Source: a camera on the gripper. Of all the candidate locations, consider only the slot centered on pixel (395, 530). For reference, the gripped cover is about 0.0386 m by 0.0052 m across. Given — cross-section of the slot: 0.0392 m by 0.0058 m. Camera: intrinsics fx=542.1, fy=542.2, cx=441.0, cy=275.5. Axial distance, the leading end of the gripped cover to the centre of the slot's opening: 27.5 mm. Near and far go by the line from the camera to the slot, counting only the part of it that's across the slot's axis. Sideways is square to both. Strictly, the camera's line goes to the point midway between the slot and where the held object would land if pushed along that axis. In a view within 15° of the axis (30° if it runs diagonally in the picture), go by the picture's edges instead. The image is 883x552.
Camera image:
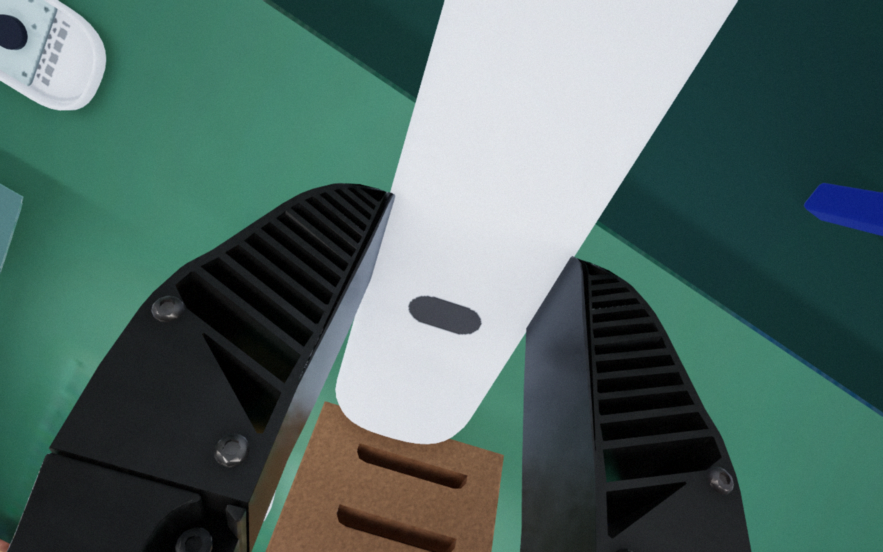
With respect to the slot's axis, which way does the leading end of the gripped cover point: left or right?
left

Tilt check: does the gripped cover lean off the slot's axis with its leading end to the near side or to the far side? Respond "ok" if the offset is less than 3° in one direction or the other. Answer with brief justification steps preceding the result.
If it were straight, the gripped cover would be seen about 25° from end-on
It's seen about 31° from end-on
Its rear end leans 31 - 25 = 6° to the far side, so its leading end points to the near side
Answer: near side

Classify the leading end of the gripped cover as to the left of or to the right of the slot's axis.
left

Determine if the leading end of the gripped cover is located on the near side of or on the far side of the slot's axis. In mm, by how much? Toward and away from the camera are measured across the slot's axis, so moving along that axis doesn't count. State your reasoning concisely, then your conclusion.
Leading end at [389, 432], slot at [395, 530]
Gap along the axis ≈ 27.5 mm
Pushed straight in, it lands at [376, 466]
Its miss has a component of 49.3 px to the far side
Scale that way ≈ 3.11 px/mm
Offset = 49.3 / 3.11 = 15.9 mm
Answer: 15.9 mm to the far side

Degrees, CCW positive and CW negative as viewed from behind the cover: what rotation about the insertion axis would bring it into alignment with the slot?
-2°

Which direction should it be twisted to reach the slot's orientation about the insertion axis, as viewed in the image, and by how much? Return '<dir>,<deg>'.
clockwise,2

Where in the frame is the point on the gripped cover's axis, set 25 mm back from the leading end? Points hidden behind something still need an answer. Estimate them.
[409, 387]

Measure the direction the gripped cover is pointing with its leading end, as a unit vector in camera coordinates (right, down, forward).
[-0.29, 0.68, 0.67]

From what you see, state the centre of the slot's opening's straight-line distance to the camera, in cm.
19.0 cm
